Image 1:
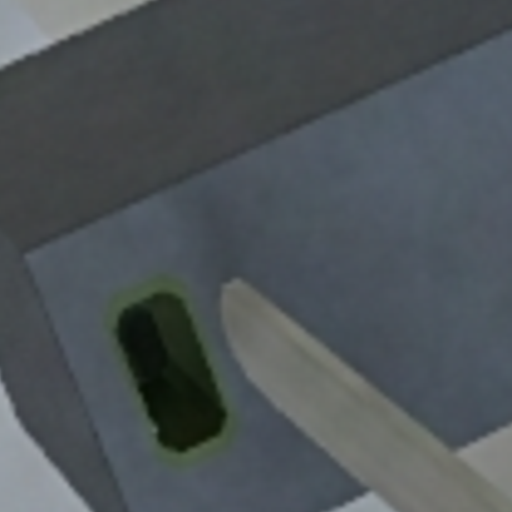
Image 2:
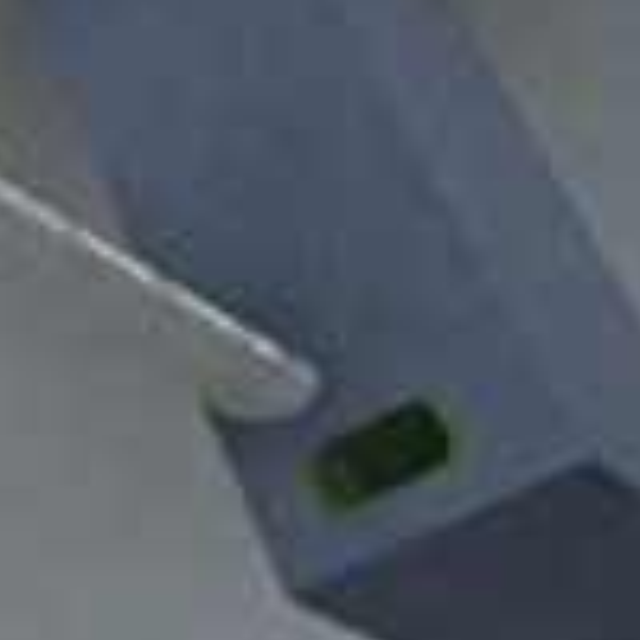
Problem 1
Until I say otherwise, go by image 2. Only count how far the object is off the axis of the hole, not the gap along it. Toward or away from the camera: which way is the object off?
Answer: Away from the camera
